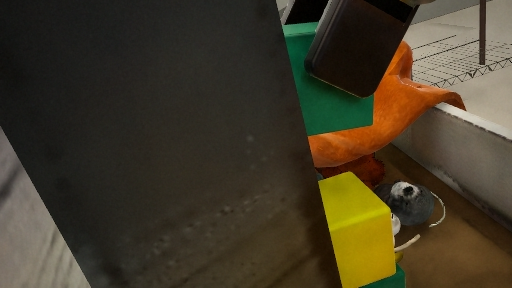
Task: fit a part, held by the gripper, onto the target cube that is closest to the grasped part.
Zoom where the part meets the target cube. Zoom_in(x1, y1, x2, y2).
zoom_in(190, 0, 470, 280)
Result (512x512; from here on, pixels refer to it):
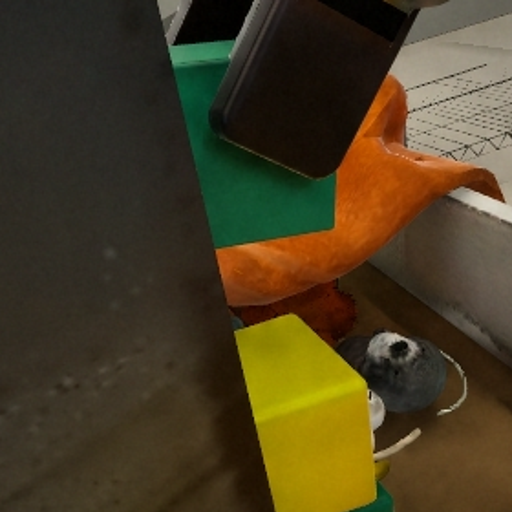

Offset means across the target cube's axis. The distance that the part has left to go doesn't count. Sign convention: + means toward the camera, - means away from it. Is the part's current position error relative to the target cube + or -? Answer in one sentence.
The error is -.

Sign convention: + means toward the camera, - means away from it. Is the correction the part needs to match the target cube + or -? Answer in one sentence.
The correction is +.

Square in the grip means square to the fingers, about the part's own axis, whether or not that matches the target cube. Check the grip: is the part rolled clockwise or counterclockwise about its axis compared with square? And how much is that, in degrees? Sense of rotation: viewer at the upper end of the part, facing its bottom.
0°

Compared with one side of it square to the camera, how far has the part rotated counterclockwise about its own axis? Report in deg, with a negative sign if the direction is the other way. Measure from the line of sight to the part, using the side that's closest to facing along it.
22

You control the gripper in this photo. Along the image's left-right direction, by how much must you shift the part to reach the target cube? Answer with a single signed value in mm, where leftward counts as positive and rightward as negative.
-2.2 mm

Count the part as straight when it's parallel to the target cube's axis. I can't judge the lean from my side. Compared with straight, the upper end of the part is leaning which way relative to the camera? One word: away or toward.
away

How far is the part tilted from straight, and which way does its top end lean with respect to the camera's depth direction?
5 degrees, top end away from the camera

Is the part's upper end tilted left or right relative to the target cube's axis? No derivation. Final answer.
Right

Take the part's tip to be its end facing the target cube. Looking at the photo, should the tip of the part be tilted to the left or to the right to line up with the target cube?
To the right.
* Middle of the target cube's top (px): (256, 363)
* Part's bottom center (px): (219, 219)
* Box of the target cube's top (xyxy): [162, 307, 367, 433]
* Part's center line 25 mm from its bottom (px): (215, 75)
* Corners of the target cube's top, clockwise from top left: (162, 351), (292, 307), (367, 377), (212, 433)
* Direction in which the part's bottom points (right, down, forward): [0.07, 0.93, 0.36]
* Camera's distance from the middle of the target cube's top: 14.2 cm
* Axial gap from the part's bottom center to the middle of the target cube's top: 29.5 mm
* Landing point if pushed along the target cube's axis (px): (243, 355)
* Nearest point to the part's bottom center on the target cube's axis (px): (233, 224)
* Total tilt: 10°
